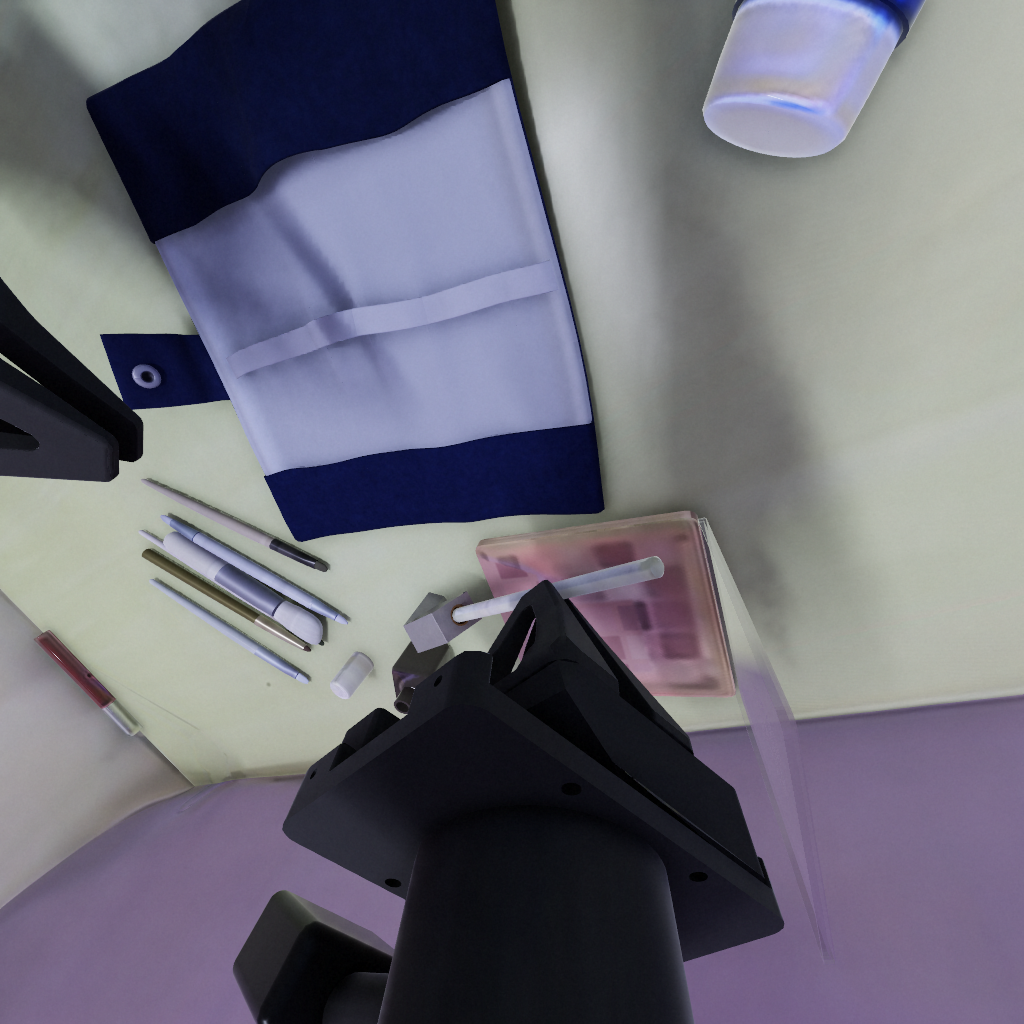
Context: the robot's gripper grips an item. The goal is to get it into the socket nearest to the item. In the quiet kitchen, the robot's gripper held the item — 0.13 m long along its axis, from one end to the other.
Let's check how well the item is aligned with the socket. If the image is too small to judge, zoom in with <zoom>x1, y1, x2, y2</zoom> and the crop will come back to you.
<zoom>400, 570, 500, 670</zoom>
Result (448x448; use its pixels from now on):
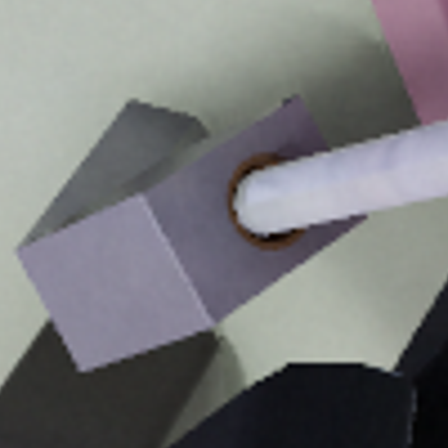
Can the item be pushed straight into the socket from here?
Not yet. Swing the item's back end 4° up in the image, pivoting on its leading end. Shift the item 2 mm away from the camera. Then slide it straight in.
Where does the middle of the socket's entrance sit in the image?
[270, 201]
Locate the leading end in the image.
[258, 203]
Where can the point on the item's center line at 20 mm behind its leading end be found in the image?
[349, 181]
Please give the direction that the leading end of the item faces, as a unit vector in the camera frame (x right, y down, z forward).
[-0.58, 0.28, 0.77]
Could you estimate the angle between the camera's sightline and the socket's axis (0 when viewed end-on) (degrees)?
32
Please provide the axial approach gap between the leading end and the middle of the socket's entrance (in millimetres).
0
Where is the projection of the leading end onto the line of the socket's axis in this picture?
[271, 200]
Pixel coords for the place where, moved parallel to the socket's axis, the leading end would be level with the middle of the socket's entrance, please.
[256, 204]
